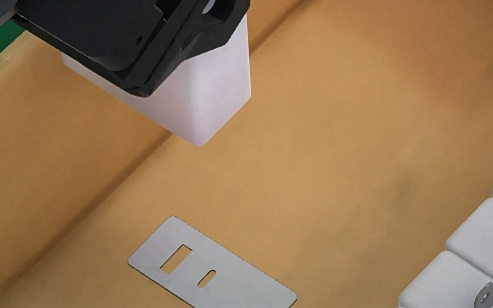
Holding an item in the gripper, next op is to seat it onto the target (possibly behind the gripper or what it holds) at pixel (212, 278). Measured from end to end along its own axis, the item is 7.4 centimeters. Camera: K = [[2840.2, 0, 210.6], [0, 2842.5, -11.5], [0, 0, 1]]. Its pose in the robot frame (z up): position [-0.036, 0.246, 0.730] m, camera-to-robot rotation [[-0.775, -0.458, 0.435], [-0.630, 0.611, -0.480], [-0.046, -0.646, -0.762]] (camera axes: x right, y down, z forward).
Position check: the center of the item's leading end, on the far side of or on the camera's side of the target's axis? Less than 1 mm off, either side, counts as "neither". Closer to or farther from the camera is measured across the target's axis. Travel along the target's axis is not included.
Far side
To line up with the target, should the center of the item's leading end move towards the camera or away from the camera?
Towards
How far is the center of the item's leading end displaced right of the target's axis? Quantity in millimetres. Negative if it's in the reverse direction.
-11.3
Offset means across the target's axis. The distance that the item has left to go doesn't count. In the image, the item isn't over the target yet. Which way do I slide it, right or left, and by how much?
Right, 11.3 mm
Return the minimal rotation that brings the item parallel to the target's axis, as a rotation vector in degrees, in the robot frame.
[0, 0, 0]
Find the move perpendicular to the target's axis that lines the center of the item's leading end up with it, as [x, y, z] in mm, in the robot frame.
[-21.4, 6.0, 0.0]
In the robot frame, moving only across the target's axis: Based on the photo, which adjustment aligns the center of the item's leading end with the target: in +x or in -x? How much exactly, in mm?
-x, 21.4 mm
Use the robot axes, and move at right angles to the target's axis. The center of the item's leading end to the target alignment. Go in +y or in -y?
+y
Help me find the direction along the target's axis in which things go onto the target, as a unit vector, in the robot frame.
[0.00, 0.00, -1.00]
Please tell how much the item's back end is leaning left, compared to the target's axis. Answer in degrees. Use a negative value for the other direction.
0
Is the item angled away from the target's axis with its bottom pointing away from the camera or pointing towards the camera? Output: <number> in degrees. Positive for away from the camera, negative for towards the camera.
0
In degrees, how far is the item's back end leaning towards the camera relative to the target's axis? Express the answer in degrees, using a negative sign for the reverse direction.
0
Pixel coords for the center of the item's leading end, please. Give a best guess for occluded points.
(156, 77)
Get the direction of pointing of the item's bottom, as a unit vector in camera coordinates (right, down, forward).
[0.05, 0.64, 0.77]
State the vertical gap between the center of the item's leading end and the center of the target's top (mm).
77.3 mm
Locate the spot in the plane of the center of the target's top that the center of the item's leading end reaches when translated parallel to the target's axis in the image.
(171, 231)
